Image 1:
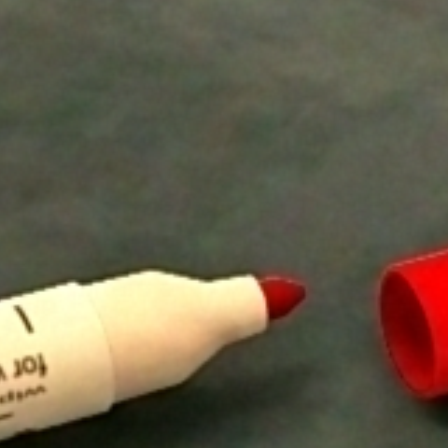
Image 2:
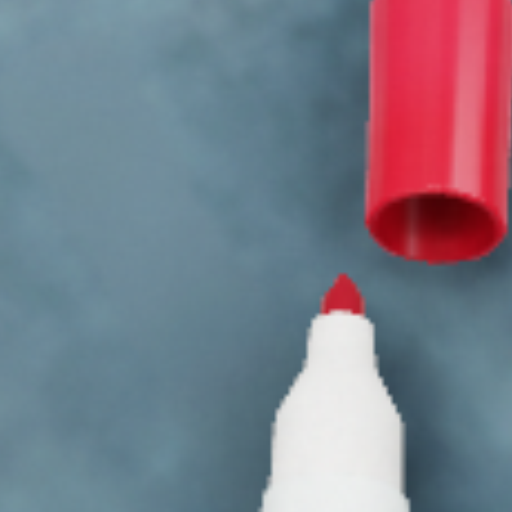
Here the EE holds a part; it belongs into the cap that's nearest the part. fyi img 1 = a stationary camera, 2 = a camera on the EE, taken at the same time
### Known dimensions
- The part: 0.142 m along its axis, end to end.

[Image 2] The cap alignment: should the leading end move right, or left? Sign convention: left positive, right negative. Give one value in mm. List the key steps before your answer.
Leading end at x=344, y=279, cap at x=436, y=228
Gap along the axis ≈ 8.5 mm
Pushed straight in, it lands at x=348, y=212
Its miss has a component of 88.3 px left
Scale that way ≈ 9.28 px/mm
Offset = 88.3 / 9.28 = 9.5 mm
Final answer: -9.5
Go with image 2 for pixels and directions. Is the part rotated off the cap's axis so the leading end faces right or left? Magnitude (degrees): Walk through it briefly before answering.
Leading end at x=344, y=279
20 mm back along its center line: x=337, y=448
If it were straight, that would be at x=332, y=449
The difference has a component of 4.7 px right
At about 9.92 px/mm, that's 4.7 / 9.92 = 0.5 mm
Its tail end leans asin(0.5 / 20) = 1° that way, so its leading end points left
Final answer: 1 deg left
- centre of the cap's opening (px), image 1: x=407, y=332
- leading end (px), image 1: x=303, y=291
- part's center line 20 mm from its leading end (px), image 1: x=140, y=333
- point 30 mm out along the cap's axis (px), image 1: x=160, y=399
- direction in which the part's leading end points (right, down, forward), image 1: [0.88, -0.25, 0.41]
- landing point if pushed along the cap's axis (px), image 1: x=370, y=273
